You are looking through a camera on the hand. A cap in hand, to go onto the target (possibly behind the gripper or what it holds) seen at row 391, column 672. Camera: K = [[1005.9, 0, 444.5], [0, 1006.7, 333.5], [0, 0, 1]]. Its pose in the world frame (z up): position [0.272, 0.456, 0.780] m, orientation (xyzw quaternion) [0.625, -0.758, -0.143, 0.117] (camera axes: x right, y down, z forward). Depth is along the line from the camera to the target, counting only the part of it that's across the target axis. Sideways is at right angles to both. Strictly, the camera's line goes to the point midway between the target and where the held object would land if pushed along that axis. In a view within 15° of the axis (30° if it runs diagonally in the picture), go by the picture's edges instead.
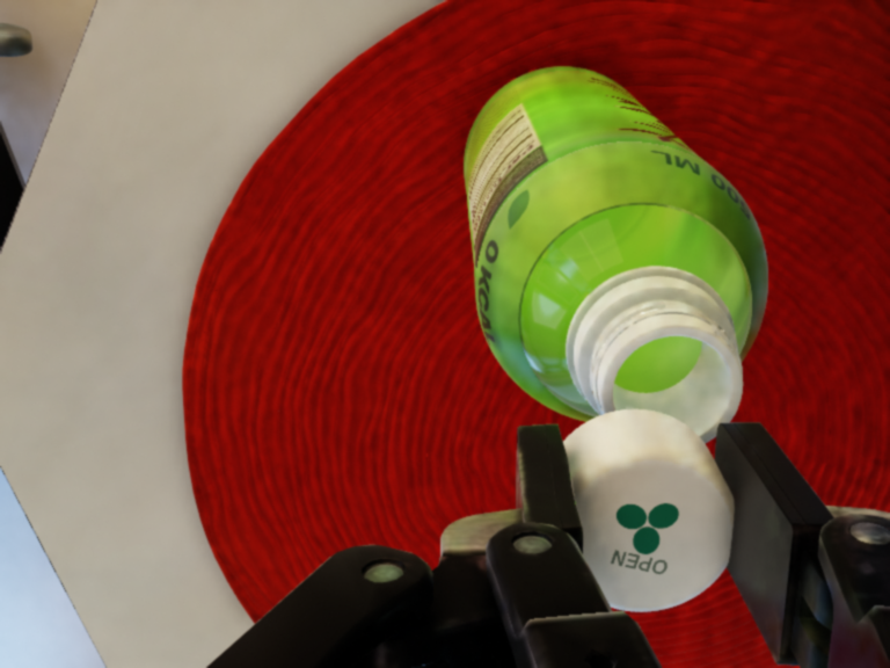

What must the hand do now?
Tilt the cap's tail end 2.2° away from the viewer, pivoting on its leading end. Move the cap 13.0 mm to the right and 11.2 mm toward the viewer. Then slide it straight on.
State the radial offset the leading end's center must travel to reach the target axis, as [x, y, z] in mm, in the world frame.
[13.8, -10.2, 0.0]
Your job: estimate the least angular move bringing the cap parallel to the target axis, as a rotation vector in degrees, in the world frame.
[0, -2, 0]
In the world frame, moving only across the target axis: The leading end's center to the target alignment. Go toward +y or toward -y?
-y
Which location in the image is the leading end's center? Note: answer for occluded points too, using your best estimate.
(629, 485)
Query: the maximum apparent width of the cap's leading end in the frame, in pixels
172 px
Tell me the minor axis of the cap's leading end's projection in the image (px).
151 px
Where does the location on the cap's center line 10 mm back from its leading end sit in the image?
(639, 513)
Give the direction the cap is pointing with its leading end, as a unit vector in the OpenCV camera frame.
[0.01, -0.33, 0.95]
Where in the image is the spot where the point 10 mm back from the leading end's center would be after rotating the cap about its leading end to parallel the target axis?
(639, 515)
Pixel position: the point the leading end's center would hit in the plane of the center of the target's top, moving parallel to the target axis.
(623, 469)
